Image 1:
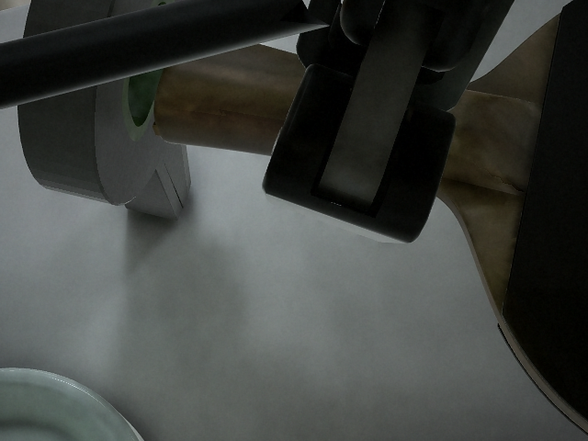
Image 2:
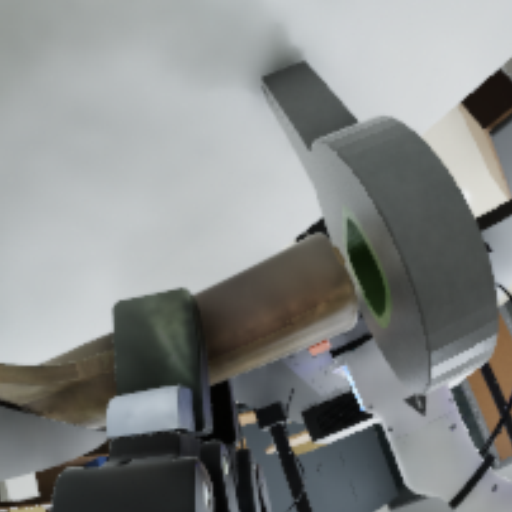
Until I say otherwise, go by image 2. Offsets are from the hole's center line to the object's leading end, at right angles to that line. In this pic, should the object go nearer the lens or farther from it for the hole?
Farther
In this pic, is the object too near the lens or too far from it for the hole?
Too near
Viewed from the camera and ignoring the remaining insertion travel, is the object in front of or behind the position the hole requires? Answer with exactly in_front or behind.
in_front
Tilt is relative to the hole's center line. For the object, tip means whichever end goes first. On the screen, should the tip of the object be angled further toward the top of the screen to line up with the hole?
No
